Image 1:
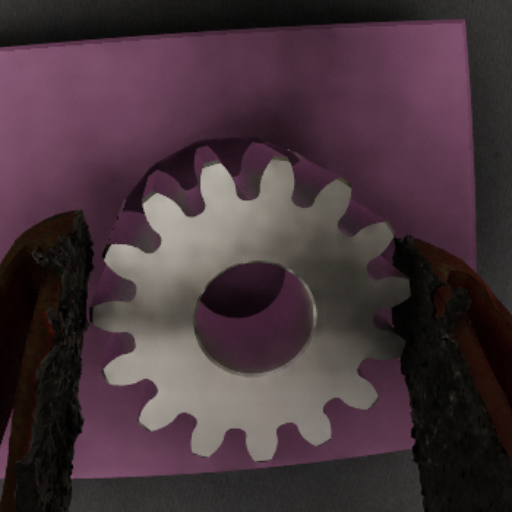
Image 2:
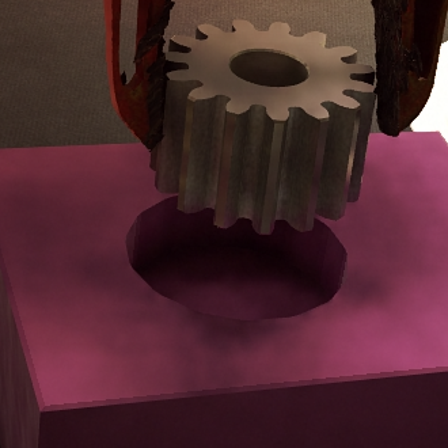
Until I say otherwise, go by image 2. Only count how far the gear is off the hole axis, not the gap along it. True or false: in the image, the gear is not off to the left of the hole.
True

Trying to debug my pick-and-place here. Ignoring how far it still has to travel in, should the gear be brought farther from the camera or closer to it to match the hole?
Farther

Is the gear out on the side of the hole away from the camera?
No
